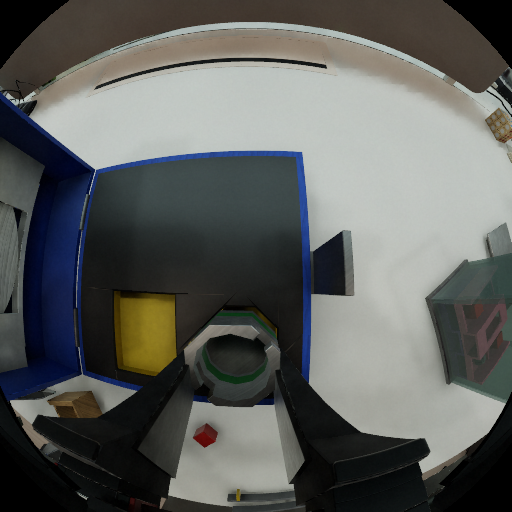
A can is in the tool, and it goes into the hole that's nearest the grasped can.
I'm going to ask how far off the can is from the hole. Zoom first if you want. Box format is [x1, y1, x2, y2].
[160, 280, 320, 440]
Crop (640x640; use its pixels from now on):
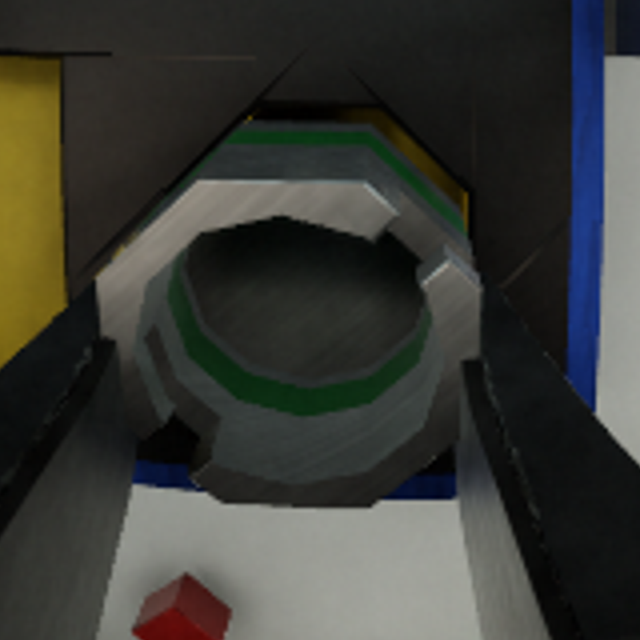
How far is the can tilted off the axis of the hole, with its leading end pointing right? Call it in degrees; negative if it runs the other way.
-2
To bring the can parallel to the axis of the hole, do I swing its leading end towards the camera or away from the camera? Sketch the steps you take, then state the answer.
If it were straight, the can would be seen about 16° from end-on
It's seen about 22° from end-on
Its back end leans 22 - 16 = 6° away from the camera, so its leading end points towards the camera
=> away
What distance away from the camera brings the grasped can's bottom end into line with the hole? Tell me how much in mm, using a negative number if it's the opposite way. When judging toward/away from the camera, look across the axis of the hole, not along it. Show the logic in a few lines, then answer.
Leading end at [309, 264], hole at [317, 255]
Gap along the axis ≈ 6.0 mm
Pushed straight in, it lands at [313, 253]
Its miss has a component of 0.1 px towards the camera
Scale that way ≈ 6.44 px/mm
Offset = 0.1 / 6.44 = 0.0 mm
=> 0.0
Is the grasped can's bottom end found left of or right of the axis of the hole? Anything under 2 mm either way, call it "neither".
neither
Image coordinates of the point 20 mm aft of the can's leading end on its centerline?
[295, 323]
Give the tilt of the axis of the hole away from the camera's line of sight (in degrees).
15
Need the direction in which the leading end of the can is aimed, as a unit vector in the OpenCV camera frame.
[0.00, 0.04, 1.00]
